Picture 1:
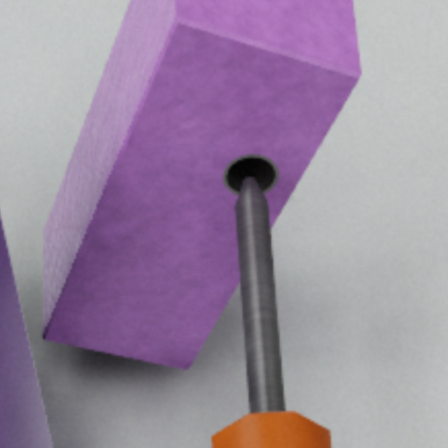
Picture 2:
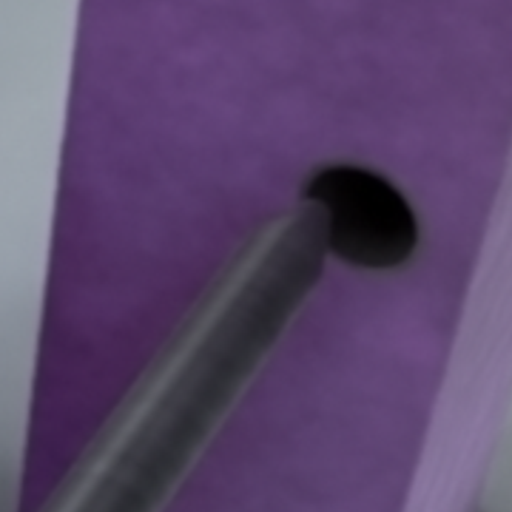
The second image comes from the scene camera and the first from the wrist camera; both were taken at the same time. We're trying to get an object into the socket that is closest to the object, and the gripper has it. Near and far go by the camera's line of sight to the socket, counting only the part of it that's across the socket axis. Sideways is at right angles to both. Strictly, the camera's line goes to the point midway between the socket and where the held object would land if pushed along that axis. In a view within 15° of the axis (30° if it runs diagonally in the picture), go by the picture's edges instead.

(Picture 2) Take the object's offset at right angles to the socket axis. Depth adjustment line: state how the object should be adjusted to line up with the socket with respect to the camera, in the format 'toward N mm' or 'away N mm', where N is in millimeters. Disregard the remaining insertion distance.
away 2 mm

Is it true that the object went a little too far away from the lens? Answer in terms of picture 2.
No

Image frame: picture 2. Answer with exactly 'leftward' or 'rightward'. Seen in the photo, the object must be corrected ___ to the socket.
rightward

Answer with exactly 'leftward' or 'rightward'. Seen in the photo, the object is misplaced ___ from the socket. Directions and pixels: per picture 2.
leftward

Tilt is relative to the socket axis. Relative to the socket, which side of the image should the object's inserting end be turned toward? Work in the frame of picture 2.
Right

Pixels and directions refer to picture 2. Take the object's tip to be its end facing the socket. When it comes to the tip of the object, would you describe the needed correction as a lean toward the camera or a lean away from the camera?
Away
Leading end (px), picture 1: (249, 179)
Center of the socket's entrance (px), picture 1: (250, 176)
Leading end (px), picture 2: (319, 208)
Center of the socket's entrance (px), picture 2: (361, 217)
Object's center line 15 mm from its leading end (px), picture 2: (205, 365)
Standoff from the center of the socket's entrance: 4 mm
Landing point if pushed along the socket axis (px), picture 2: (346, 176)
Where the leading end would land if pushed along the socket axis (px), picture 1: (248, 161)

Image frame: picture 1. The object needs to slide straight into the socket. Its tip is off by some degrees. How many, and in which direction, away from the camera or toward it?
3 degrees, toward the camera.

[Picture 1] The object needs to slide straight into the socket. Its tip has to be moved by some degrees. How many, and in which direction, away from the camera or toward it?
3 degrees, away from the camera.
